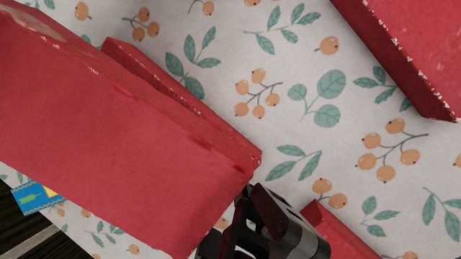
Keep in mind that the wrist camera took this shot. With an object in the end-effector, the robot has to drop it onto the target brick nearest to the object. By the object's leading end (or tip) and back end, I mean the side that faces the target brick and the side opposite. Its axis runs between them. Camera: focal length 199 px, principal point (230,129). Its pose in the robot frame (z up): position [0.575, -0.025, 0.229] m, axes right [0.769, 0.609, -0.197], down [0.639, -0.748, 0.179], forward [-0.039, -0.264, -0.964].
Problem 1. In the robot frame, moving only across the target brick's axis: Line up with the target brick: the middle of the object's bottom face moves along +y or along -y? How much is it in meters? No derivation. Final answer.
-y, 0.0040 m
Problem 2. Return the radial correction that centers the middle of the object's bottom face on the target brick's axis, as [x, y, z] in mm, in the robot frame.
[14.0, -4.0, 0.0]
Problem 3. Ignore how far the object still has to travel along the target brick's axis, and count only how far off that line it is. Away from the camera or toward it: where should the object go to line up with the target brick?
Toward it
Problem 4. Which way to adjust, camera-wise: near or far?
Near.
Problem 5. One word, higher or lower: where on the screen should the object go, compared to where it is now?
lower
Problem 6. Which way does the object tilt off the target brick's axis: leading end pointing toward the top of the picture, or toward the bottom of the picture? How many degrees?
Up, 7°
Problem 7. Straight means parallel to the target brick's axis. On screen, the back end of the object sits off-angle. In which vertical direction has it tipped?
Down
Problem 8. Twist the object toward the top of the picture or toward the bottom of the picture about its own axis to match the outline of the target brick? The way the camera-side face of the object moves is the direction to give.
Down
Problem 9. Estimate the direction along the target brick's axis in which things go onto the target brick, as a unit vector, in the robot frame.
[0.00, 0.00, -1.00]
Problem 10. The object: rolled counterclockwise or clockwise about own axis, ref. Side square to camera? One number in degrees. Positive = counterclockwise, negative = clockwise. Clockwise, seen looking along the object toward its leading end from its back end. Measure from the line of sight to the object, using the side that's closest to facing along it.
30
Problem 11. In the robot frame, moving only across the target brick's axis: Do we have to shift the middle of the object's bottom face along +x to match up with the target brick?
Yes
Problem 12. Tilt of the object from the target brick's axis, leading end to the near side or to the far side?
Far side
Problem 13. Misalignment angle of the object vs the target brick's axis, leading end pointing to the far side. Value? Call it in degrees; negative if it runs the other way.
6
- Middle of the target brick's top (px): (157,134)
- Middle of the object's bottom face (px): (125,131)
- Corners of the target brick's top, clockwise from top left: (106,34), (262,163), (204,226), (68,109)
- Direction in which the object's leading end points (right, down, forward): [0.06, -0.27, 0.96]
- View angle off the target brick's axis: 34°
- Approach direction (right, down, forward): [0.20, -0.18, 0.96]
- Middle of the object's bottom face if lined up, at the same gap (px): (133,143)
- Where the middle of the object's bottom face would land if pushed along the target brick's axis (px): (150,124)
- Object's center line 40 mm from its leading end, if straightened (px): (91,140)
